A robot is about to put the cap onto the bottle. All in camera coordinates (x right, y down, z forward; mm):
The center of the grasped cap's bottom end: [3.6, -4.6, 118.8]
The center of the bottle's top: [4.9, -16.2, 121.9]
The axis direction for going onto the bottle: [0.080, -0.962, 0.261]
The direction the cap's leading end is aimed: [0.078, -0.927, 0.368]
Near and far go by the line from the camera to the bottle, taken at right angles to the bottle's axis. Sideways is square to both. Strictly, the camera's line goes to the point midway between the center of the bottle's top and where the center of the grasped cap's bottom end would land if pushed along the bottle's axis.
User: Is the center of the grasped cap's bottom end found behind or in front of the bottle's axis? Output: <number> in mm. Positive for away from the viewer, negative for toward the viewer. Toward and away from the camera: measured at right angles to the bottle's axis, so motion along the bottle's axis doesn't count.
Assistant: 0.0
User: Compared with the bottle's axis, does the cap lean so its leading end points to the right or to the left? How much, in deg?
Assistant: 0°
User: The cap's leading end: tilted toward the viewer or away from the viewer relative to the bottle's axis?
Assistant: Away
